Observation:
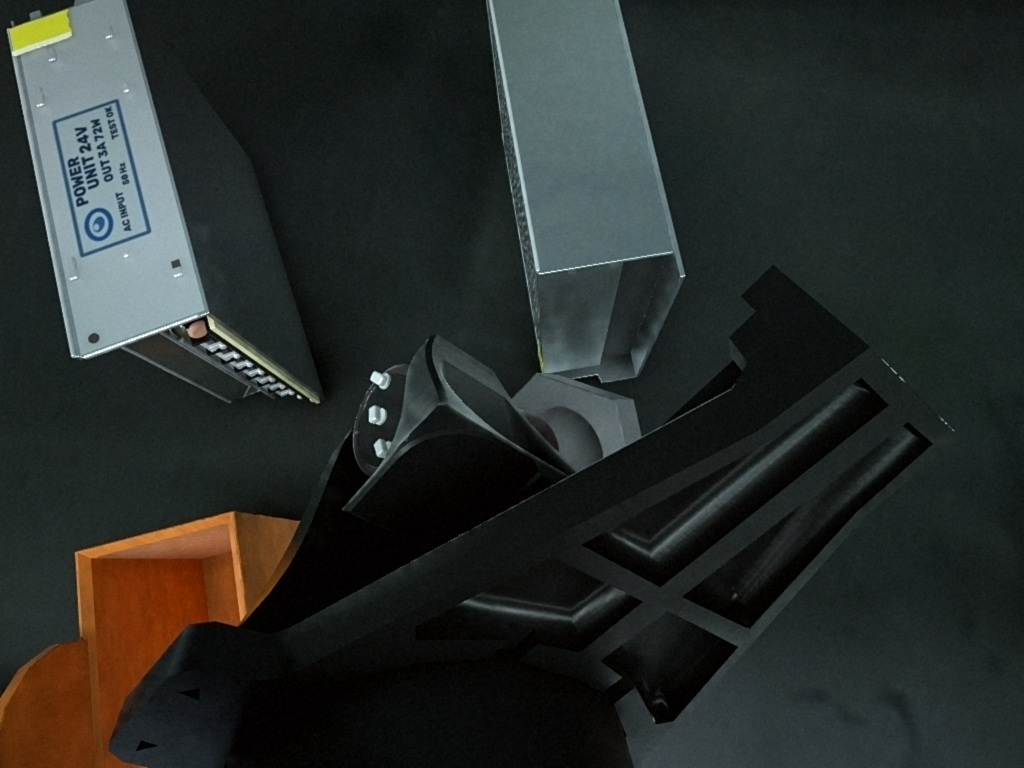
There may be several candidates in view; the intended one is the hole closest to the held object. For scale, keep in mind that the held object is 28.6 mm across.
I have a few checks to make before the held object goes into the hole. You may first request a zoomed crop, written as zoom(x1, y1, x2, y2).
zoom(260, 310, 630, 680)
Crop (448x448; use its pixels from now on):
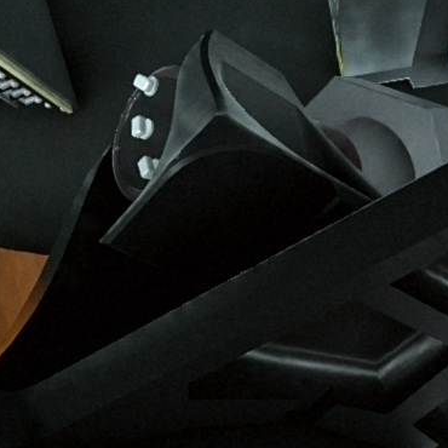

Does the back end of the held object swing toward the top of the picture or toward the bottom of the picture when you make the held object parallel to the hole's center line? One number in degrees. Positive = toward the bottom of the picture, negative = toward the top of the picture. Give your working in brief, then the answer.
Leading end at [318, 185]
50 mm back along its center line: [152, 132]
If it were straight, that would be at [191, 206]
The difference has a component of 82.3 px toward the top of the picture
At about 5.21 px/mm, that's 82.3 / 5.21 = 15.8 mm
Its back end leans asin(15.8 / 50) = 18° that way, so its leading end points toward the bottom of the picture
Final answer: +18

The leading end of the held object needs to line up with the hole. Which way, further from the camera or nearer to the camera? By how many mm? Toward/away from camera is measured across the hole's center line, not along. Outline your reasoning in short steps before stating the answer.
Leading end at [318, 185], hole at [354, 181]
Gap along the axis ≈ 13.2 mm
Pushed straight in, it lands at [342, 181]
Its miss has a component of 11.3 px further from the camera
Scale that way ≈ 3.5 px/mm
Offset = 11.3 / 3.5 = 3.2 mm
Final answer: Nearer, 3.2 mm

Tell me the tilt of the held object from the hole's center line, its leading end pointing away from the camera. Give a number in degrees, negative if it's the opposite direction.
-12
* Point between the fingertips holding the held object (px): [188, 120]
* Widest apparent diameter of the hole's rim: 133 px
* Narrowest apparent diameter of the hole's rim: 118 px
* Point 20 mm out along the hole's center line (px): [316, 187]
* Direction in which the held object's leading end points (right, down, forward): [0.67, 0.30, 0.68]
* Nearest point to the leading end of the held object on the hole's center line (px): [330, 185]
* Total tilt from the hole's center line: 22°
